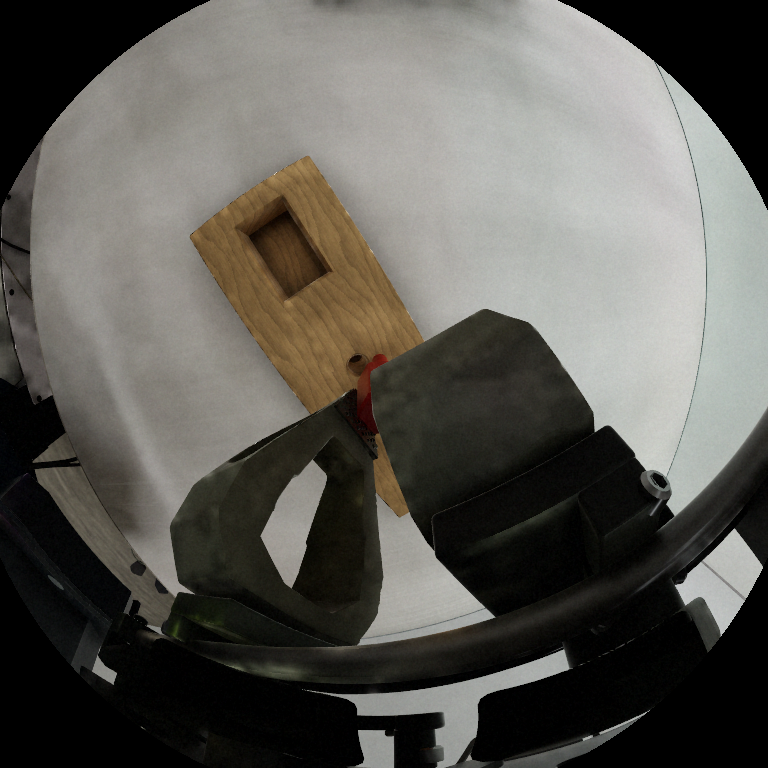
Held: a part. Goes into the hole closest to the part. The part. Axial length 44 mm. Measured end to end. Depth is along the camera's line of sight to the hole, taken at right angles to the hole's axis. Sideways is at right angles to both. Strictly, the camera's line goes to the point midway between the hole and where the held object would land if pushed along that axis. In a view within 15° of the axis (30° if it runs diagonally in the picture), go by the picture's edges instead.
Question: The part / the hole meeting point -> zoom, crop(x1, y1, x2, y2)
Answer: crop(310, 300, 410, 400)
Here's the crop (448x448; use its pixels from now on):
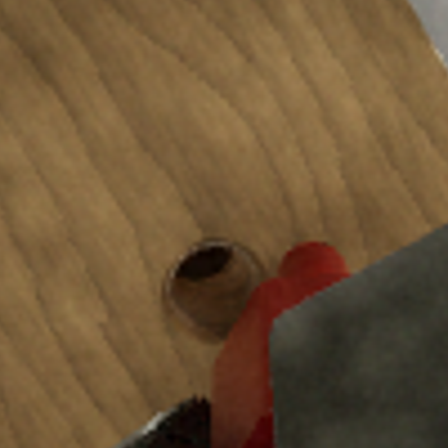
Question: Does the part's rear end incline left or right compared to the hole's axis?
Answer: left
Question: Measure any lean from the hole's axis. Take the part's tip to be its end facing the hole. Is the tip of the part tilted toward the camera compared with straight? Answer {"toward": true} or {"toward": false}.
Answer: {"toward": true}
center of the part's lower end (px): (309, 254)
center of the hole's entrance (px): (216, 292)
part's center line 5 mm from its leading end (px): (312, 275)
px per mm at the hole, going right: 9.9
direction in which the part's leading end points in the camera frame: [-0.07, -0.49, 0.87]
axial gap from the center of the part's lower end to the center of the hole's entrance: 1.7 mm
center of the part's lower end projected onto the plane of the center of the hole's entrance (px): (306, 250)
